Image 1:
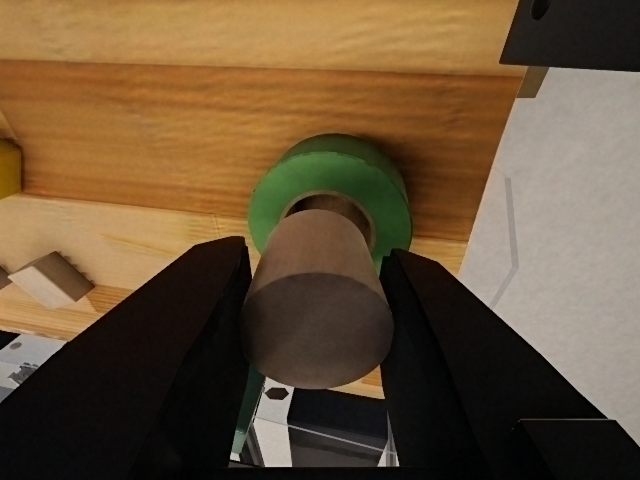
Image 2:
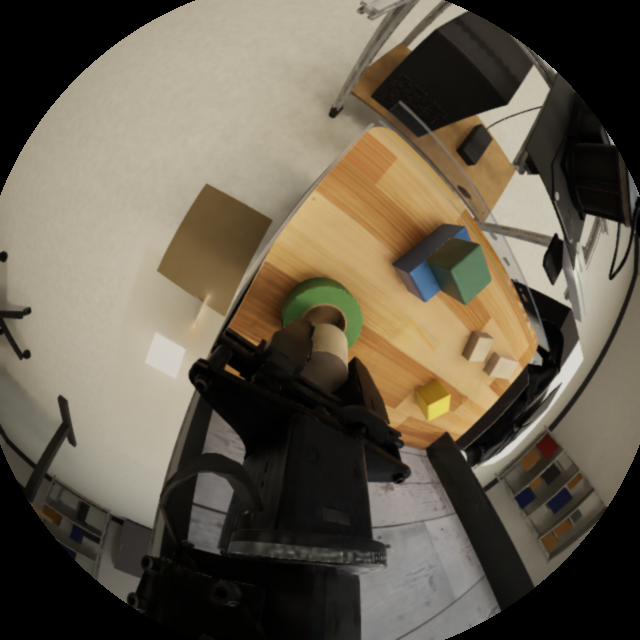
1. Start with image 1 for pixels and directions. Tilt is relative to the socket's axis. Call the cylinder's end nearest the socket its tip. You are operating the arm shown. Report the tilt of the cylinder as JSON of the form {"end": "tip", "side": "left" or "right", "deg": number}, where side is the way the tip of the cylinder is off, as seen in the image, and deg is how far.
{"end": "tip", "side": "left", "deg": 8}

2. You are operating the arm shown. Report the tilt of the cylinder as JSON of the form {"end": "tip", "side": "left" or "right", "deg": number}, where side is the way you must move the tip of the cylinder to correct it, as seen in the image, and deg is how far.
{"end": "tip", "side": "right", "deg": 8}

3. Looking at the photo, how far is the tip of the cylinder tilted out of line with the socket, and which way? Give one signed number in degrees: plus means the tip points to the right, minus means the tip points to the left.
-8°

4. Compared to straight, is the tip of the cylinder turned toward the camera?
No

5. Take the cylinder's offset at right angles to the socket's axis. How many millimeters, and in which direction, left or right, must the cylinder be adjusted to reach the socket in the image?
1.1 mm, right

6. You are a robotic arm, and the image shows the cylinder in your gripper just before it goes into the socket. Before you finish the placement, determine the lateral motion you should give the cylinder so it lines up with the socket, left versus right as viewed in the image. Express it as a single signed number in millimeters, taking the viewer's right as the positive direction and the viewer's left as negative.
+1.1 mm

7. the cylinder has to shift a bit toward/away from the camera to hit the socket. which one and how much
away, 4.0 mm

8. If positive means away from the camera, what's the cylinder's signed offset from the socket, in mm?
-4.0 mm
